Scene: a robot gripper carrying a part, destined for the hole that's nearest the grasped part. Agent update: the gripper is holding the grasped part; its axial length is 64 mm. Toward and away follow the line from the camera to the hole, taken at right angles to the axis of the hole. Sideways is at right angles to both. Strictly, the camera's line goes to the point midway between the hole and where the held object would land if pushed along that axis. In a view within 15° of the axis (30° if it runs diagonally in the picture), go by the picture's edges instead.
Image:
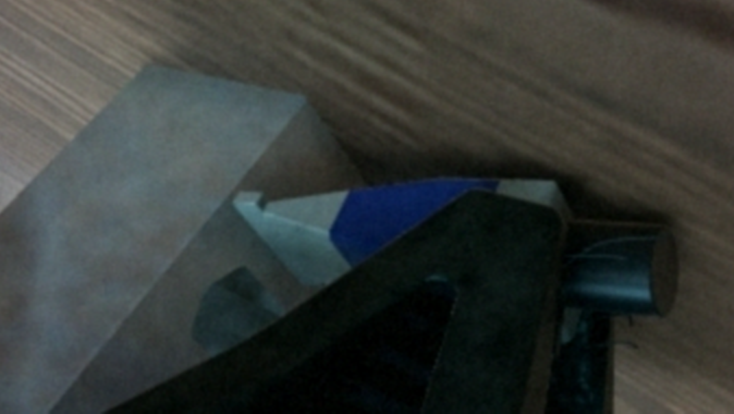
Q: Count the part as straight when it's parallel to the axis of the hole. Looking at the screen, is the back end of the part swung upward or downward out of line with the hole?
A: upward

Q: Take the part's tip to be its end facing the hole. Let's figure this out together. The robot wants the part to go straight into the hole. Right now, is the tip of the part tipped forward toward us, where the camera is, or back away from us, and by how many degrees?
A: Forward toward us, 3.7 degrees.

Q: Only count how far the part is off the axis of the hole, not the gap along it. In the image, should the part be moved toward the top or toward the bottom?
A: Bottom
